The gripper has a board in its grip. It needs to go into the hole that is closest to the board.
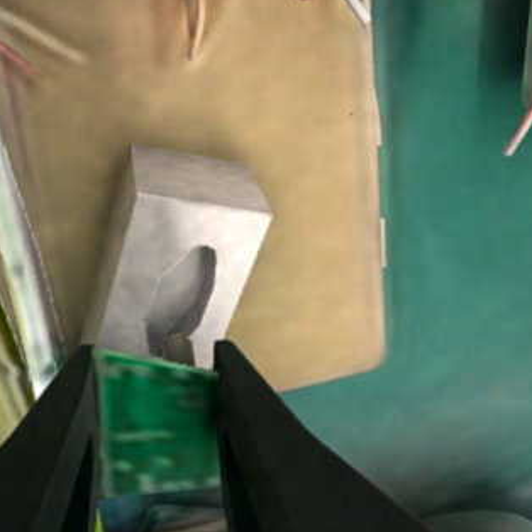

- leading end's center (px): (155, 386)
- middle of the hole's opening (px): (178, 304)
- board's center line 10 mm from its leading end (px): (160, 429)
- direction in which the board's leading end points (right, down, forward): [-0.08, -0.50, 0.86]
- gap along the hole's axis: 13.8 mm
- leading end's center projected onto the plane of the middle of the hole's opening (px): (149, 336)
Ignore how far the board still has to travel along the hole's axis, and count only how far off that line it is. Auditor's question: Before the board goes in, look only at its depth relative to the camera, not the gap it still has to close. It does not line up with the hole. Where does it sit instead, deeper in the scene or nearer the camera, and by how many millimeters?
Deeper in the scene, 7.5 mm
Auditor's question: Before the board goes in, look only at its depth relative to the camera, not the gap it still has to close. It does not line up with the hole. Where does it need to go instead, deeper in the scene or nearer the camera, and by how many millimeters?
Nearer the camera, 7.5 mm
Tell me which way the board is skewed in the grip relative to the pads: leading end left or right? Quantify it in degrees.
left, 3.8 degrees
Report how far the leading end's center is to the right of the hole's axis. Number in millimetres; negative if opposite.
-7.2
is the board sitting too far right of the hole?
no
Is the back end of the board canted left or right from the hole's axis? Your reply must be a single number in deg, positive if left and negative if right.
0.5
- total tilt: 0.9 degrees
